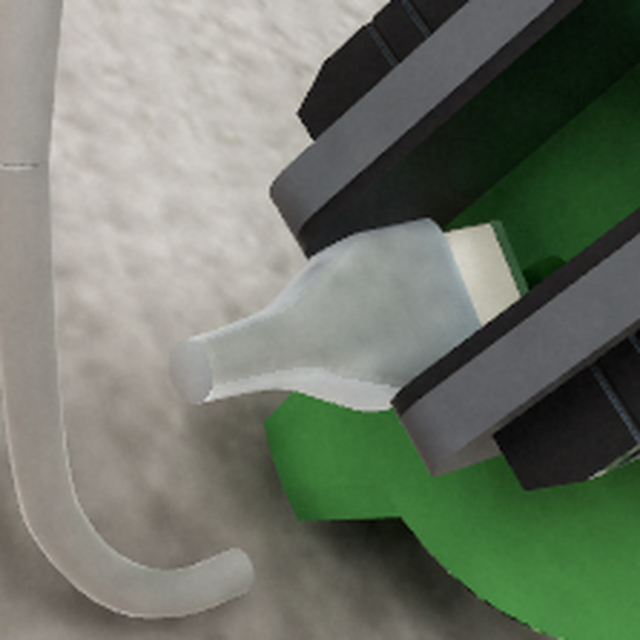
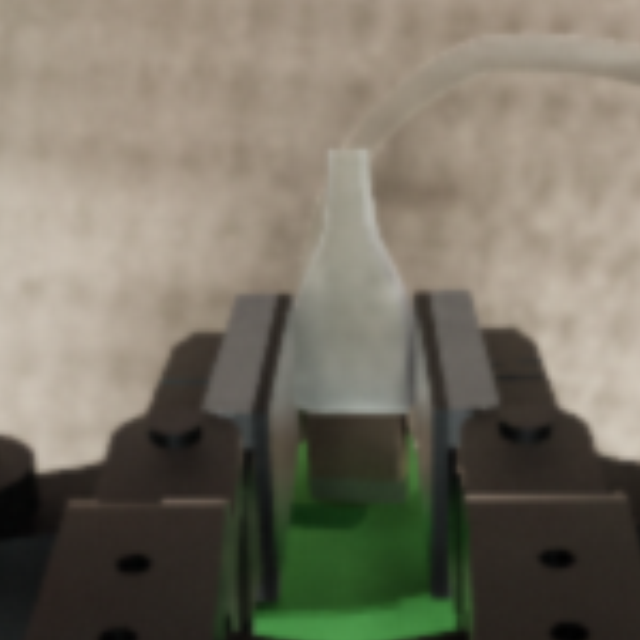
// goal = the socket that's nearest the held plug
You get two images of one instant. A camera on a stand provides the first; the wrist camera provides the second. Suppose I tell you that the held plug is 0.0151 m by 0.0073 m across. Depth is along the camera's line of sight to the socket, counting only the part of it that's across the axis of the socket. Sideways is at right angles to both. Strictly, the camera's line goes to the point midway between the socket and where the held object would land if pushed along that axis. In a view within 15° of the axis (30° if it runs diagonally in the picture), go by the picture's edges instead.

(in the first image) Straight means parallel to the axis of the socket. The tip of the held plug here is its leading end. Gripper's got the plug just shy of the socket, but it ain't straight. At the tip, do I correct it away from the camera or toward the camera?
Away
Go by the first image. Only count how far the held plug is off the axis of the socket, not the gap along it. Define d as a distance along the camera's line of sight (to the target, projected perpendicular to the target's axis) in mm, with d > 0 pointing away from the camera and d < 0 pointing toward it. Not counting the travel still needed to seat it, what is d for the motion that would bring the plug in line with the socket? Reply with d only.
-2.5
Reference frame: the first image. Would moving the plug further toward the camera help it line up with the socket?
Yes
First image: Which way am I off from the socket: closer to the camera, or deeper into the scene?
Deeper into the scene.
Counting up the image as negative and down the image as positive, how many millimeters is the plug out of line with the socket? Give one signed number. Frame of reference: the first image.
-6.8 mm
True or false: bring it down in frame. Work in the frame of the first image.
True
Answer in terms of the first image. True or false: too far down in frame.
False
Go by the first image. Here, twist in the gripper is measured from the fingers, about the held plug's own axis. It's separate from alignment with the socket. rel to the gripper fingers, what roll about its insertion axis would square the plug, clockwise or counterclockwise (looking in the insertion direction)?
counterclockwise
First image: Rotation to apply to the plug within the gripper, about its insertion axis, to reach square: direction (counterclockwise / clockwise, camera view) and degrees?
counterclockwise, 14°
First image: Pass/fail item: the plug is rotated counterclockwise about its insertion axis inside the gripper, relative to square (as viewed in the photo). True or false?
False
